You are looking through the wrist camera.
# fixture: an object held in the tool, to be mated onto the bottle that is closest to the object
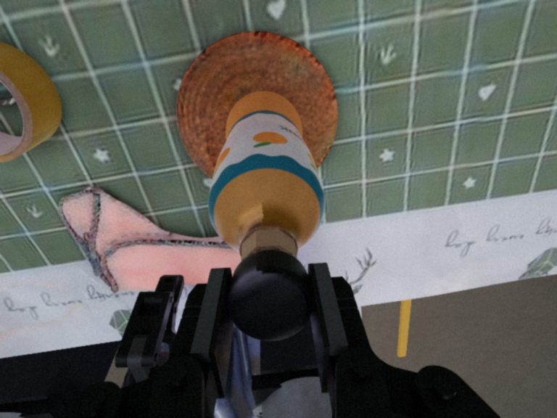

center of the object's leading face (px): x=270, y=281
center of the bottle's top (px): x=269, y=268
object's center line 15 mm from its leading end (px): x=270, y=304
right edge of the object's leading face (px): x=307, y=280
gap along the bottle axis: 7.9 mm
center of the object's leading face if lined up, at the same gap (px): x=269, y=282
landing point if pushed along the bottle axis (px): x=269, y=267
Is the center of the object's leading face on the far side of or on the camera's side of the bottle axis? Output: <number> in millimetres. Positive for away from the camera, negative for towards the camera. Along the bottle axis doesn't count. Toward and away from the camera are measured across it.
-0.3
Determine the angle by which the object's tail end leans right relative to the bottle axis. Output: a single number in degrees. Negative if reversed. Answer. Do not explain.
-1
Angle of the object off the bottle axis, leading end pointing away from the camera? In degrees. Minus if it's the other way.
+13
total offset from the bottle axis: 0.4 mm
